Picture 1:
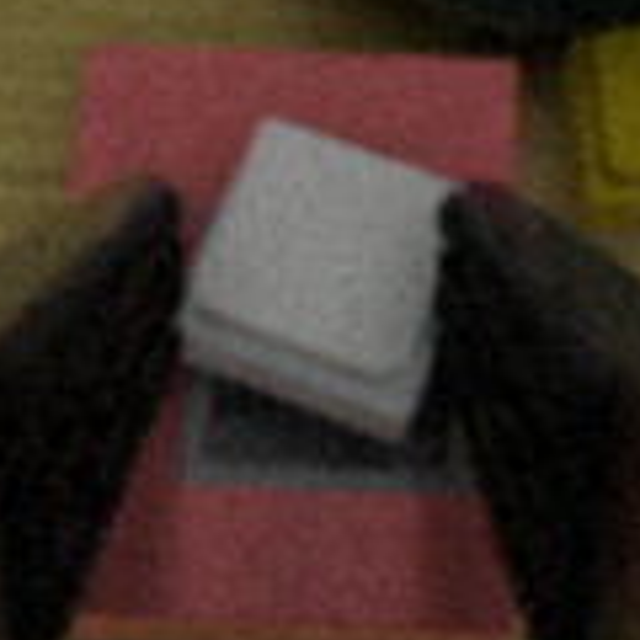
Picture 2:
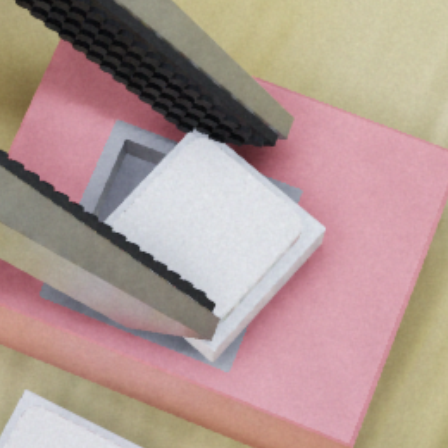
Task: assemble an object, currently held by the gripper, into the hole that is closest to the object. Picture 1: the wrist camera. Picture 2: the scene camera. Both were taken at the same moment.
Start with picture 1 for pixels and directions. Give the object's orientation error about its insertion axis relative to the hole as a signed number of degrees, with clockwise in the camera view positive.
20°
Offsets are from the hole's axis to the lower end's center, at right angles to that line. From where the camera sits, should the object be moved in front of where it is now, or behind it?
in front
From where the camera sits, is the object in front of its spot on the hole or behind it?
behind
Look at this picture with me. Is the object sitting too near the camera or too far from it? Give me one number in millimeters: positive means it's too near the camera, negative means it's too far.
-6.5 mm
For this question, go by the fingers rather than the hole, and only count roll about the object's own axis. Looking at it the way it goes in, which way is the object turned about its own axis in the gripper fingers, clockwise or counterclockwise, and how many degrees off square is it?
22° clockwise
